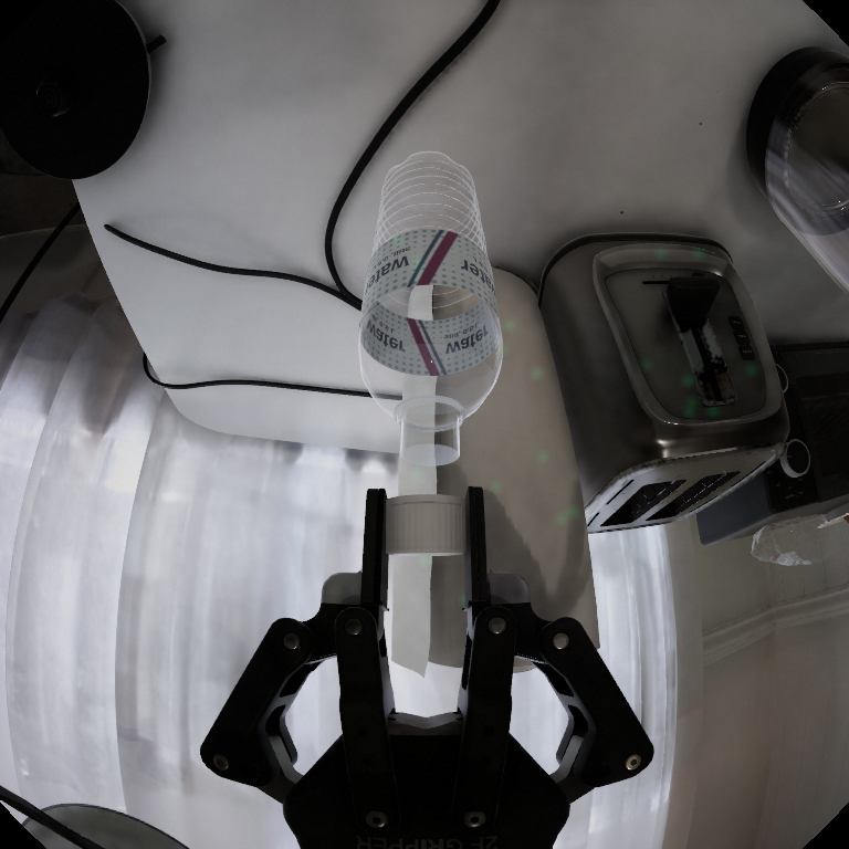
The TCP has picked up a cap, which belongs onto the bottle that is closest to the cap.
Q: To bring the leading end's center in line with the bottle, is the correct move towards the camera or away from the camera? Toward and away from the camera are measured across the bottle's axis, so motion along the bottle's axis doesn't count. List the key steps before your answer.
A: Leading end at [425, 502], bottle at [429, 456]
Gap along the axis ≈ 19.2 mm
Pushed straight on, it lands at [425, 450]
Its miss has a component of 5.4 px towards the camera
Scale that way ≈ 1.04 px/mm
Offset = 5.4 / 1.04 = 5.2 mm
Answer: away
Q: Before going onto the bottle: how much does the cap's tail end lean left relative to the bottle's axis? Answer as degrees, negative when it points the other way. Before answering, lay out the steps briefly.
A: Leading end at [425, 502]
10 mm back along its center line: [425, 530]
If it were straight, that would be at [425, 530]
The difference has a component of 0.4 px right
At about 2.98 px/mm, that's 0.4 / 2.98 = 0.1 mm
Its tail end leans asin(0.1 / 10) = 1° that way, so its leading end points left
Answer: -1
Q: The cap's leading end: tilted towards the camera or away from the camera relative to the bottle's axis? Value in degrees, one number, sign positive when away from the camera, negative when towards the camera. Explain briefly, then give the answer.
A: If it were straight, the cap would be seen about 75° from end-on
It's seen about 80° from end-on
Its tail end leans 80 - 75 = 5° away from the camera, so its leading end points towards the camera
Answer: -5
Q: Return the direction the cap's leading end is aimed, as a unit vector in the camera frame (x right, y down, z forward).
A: [-0.01, -0.93, 0.37]
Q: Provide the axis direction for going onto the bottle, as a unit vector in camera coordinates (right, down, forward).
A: [0.00, -0.89, 0.45]
